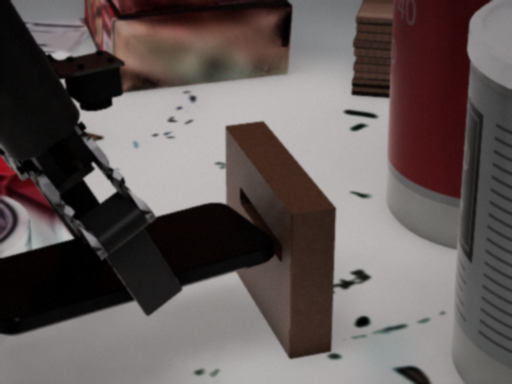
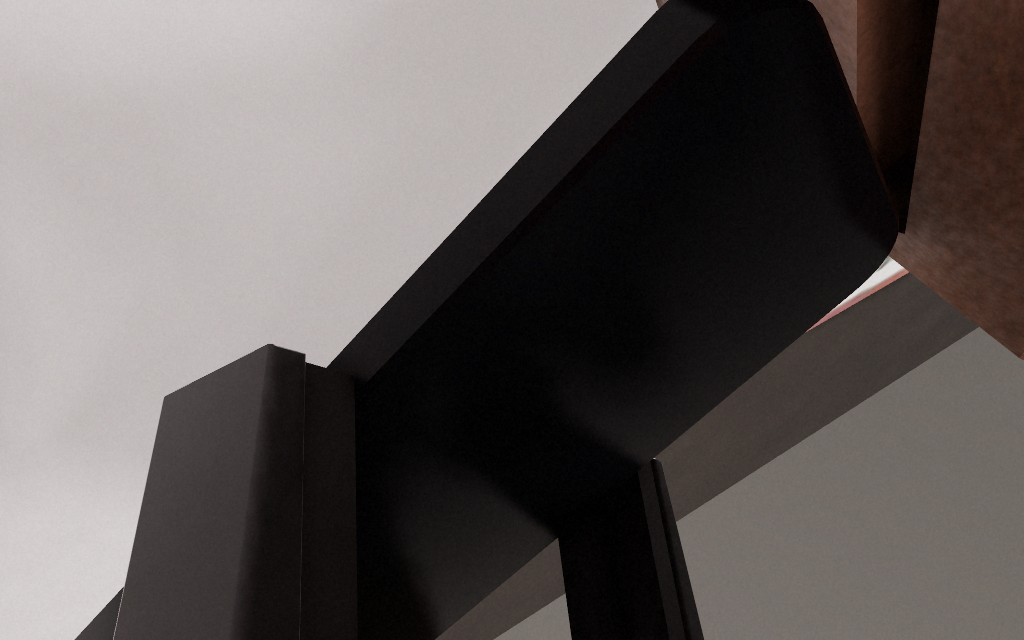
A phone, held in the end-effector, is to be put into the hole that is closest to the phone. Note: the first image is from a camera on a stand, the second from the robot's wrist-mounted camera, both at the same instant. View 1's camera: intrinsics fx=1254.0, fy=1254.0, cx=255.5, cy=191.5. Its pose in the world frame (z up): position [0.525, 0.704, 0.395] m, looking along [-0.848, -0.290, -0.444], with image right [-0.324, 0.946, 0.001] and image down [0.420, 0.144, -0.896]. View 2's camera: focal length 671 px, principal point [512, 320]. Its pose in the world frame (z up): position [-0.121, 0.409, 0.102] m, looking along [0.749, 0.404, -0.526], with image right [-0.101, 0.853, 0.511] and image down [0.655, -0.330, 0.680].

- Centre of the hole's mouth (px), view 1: [260, 223]
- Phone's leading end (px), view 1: [251, 227]
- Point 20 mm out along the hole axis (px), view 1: [226, 228]
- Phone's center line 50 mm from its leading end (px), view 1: [170, 249]
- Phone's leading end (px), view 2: [850, 125]
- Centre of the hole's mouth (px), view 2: [888, 88]
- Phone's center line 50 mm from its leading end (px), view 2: [595, 357]
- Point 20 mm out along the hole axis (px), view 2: [773, 187]
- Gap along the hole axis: 6 mm
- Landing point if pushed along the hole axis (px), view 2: [885, 95]
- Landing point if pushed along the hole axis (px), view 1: [261, 226]

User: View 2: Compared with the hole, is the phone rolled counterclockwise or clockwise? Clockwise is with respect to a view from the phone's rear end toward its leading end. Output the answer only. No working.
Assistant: Counterclockwise

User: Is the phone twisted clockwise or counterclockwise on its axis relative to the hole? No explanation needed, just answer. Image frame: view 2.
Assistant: Counterclockwise

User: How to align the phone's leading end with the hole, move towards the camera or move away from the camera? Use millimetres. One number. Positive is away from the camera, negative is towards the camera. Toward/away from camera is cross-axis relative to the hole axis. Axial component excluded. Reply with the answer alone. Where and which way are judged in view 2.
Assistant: -2

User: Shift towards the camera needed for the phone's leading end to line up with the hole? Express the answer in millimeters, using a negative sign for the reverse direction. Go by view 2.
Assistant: 2

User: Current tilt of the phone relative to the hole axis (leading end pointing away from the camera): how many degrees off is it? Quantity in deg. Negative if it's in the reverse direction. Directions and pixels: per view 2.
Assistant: -9

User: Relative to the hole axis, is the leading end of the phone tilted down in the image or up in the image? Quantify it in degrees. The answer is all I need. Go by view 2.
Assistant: Up, 2°

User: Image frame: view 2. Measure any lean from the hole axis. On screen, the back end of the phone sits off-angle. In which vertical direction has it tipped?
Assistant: Down
